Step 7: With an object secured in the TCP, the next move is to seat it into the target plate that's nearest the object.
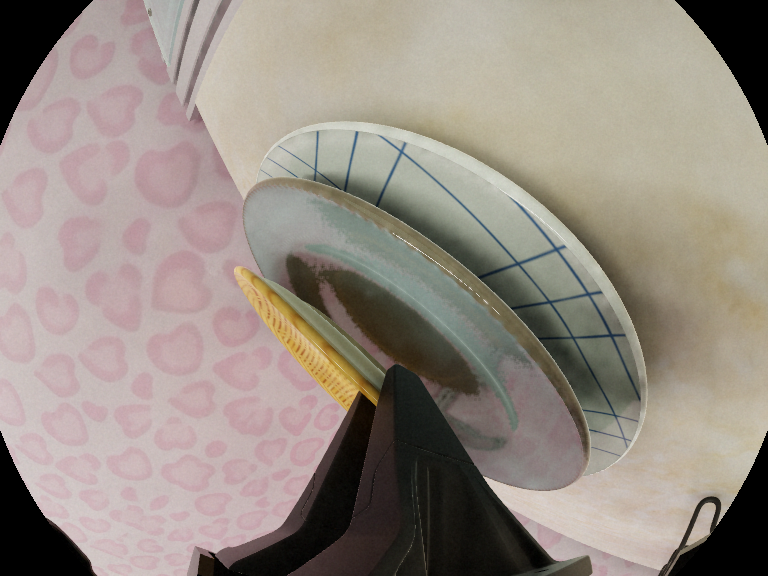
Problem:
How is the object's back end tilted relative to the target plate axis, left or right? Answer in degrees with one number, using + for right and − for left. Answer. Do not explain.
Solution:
0
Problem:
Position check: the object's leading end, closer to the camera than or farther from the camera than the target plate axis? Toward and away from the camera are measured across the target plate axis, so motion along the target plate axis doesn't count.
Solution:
farther
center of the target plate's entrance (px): (377, 376)
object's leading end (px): (355, 369)
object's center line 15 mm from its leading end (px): (338, 386)
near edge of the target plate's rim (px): (471, 304)
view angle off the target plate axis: 78 deg
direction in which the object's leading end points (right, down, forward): [0.66, -0.62, 0.43]
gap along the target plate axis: 2.3 mm
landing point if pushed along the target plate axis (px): (357, 366)
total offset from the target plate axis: 22.2 mm
